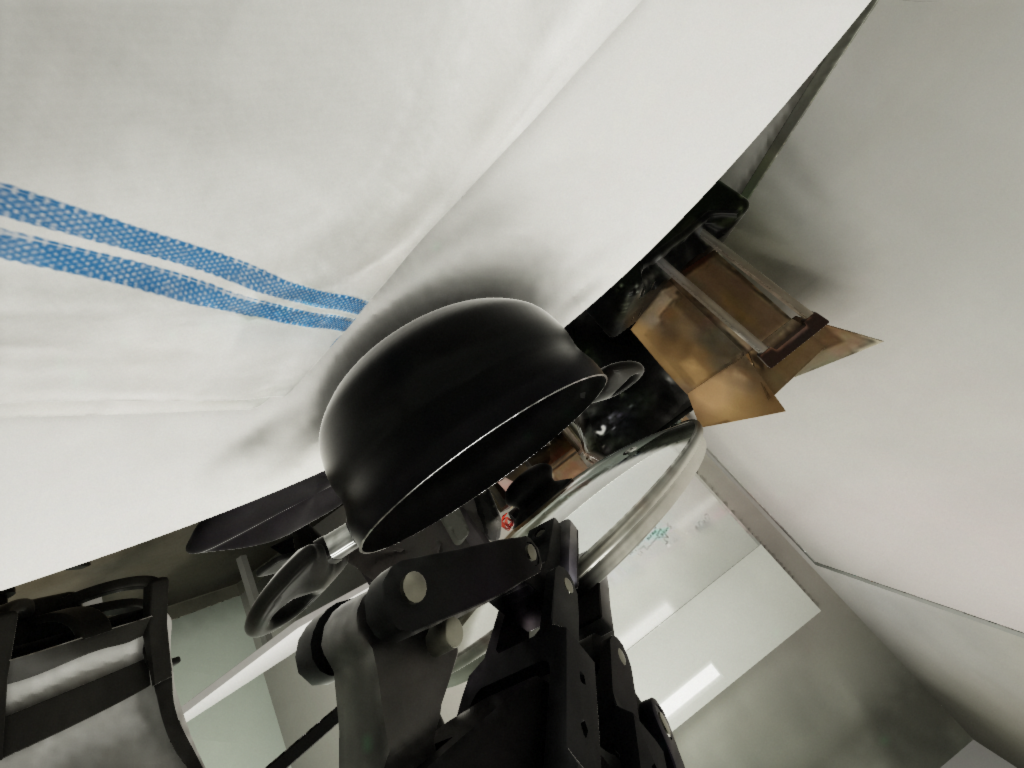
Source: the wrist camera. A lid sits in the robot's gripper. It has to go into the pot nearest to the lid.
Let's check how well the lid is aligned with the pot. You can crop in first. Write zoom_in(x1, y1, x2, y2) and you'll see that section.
zoom_in(230, 240, 750, 760)
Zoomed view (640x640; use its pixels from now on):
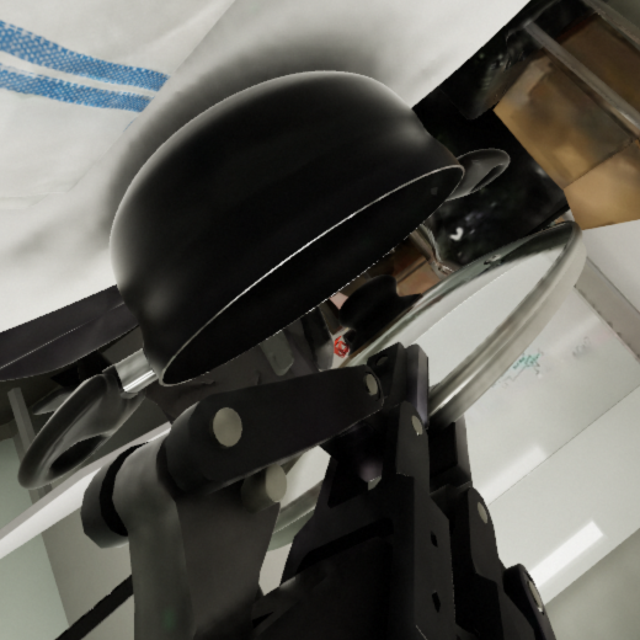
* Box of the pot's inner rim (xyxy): [162, 167, 461, 381]
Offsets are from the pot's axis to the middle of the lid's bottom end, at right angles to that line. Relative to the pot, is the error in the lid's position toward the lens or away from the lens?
Toward the lens
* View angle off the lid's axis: 86 degrees
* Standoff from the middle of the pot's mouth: 21.1 mm
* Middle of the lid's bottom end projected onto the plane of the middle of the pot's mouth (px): (340, 261)
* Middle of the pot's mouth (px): (330, 275)
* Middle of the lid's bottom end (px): (358, 288)
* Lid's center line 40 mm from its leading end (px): (398, 340)
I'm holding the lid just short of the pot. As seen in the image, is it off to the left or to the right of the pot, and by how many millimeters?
To the right, 10.7 mm
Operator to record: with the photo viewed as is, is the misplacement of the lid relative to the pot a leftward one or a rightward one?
Rightward
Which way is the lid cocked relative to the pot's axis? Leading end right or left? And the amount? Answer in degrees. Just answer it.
Left, 3 degrees
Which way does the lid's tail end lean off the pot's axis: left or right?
Right
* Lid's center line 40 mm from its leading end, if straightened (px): (395, 343)
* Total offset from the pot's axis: 26.4 mm
